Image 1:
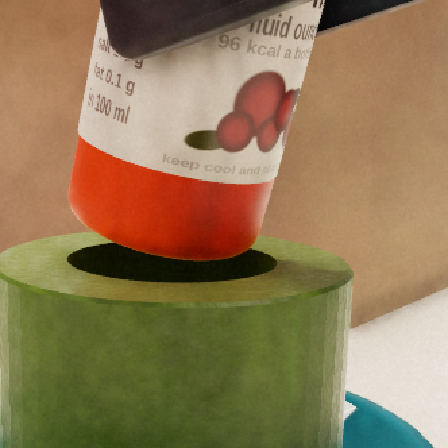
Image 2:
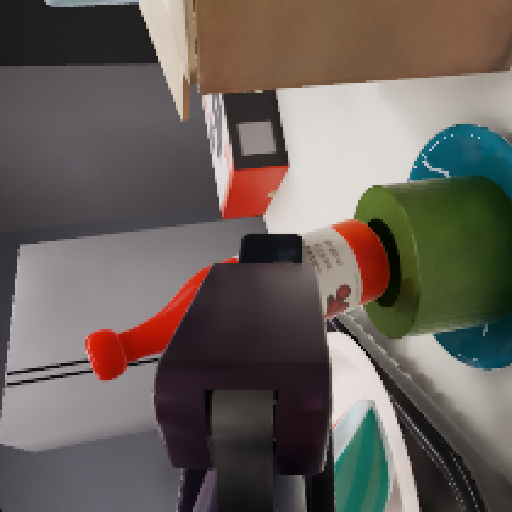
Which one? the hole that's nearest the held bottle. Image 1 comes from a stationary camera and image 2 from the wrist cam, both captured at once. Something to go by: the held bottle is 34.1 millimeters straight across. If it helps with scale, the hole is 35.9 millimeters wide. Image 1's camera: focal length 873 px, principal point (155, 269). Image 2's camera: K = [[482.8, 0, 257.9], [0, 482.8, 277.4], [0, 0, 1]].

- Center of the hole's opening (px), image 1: (171, 258)
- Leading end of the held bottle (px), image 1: (159, 228)
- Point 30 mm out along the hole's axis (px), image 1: (175, 80)
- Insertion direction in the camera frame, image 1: [-0.02, 0.98, 0.22]
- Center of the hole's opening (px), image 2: (379, 263)
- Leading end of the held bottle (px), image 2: (365, 257)
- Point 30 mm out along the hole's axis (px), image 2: (307, 274)
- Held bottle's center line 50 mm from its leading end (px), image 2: (254, 299)
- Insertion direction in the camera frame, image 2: [0.98, -0.14, 0.17]
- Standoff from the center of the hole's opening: 4.7 mm
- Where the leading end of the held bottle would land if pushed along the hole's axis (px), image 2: (376, 255)
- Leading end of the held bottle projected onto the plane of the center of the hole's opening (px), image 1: (159, 255)
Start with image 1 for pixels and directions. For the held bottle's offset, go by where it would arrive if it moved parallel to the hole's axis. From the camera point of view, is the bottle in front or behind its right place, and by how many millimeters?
Behind, 2.8 mm
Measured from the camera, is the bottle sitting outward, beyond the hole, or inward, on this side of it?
Outward
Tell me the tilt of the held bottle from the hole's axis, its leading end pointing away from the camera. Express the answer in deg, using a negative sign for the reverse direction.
9
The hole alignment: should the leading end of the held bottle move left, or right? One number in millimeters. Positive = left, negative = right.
-2.3
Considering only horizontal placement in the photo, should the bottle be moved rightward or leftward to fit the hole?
It should be moved rightward.
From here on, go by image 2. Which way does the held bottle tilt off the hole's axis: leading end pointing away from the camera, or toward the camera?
Away
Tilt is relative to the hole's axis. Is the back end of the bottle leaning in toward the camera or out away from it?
toward
